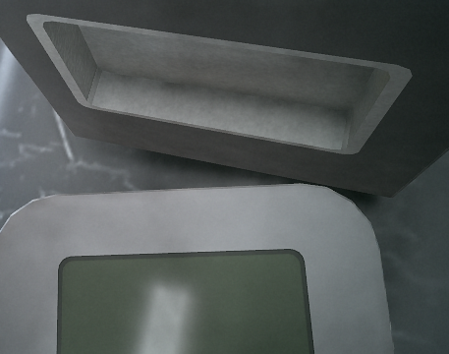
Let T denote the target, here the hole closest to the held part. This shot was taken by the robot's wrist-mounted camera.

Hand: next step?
Tilt the held part's rear end 16 degrees left, pivoting on its leading end. Roll it 4 degrees counterclockwise, as seen from its rear end. Then guide it straight in.

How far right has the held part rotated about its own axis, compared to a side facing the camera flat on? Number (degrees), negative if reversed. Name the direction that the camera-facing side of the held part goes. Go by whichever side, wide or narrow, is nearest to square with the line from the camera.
-1

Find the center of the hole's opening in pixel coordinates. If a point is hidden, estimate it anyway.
(207, 92)

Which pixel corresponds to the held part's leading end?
(177, 209)

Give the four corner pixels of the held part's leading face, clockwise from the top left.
(25, 192), (333, 178), (290, 222), (72, 230)

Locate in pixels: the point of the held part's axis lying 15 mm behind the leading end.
(180, 274)

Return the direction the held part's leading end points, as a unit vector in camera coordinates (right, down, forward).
[-0.02, -0.96, 0.27]

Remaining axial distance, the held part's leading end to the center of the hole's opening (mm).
31 mm

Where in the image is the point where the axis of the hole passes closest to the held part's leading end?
(178, 209)

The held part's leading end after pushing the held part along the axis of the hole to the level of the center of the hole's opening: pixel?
(206, 92)

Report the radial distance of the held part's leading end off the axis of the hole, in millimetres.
0
